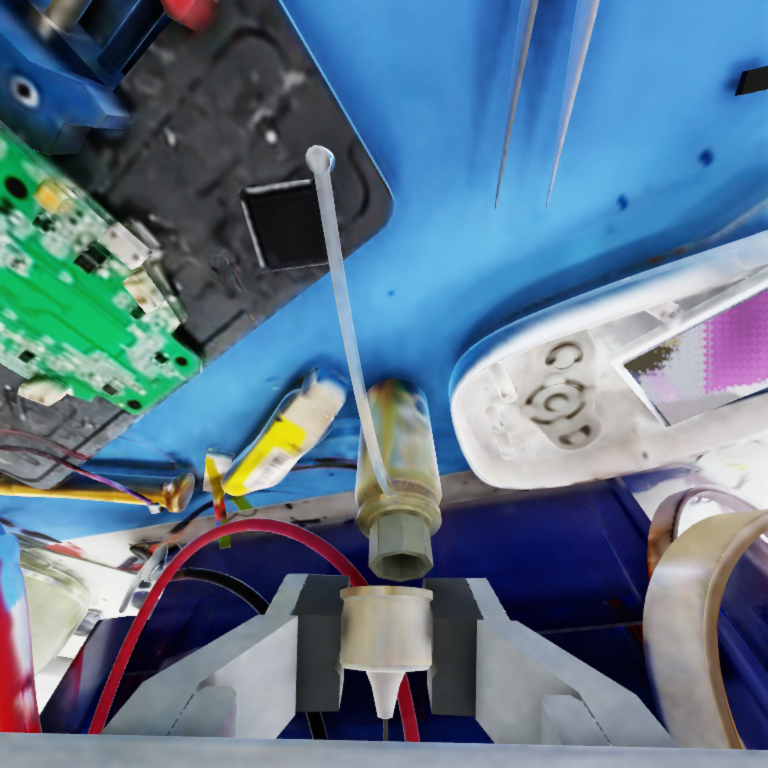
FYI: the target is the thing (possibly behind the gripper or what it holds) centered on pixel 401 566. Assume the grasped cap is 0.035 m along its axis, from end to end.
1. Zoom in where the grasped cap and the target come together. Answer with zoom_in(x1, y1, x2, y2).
zoom_in(270, 488, 550, 768)
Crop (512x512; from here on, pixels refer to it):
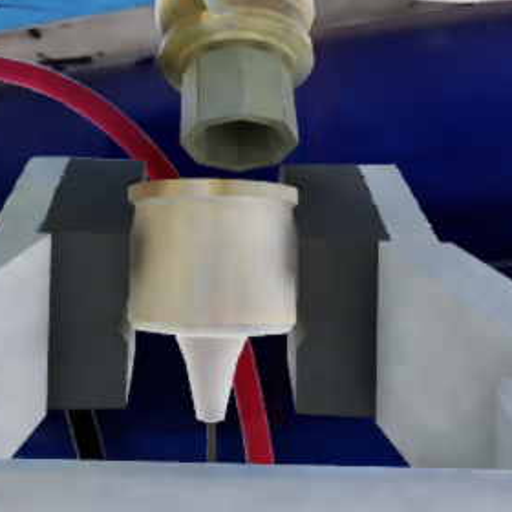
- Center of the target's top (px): (239, 143)
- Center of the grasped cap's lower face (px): (212, 190)
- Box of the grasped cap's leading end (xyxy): [128, 178, 297, 199]
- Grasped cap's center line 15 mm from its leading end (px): (211, 361)
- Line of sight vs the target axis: 64°
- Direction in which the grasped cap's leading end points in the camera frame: [0.02, -0.79, 0.61]
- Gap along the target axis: 3.0 mm
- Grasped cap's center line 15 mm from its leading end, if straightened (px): (213, 357)
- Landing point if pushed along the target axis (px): (212, 162)
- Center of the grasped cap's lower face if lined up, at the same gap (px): (240, 171)
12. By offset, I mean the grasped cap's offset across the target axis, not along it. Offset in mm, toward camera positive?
-4.6 mm
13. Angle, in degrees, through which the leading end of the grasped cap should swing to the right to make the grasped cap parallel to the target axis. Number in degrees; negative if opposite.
-1
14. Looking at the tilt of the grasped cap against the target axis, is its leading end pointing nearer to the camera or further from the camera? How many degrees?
17° nearer
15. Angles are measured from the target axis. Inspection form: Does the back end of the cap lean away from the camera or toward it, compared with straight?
The back end leans 17° away from the camera.
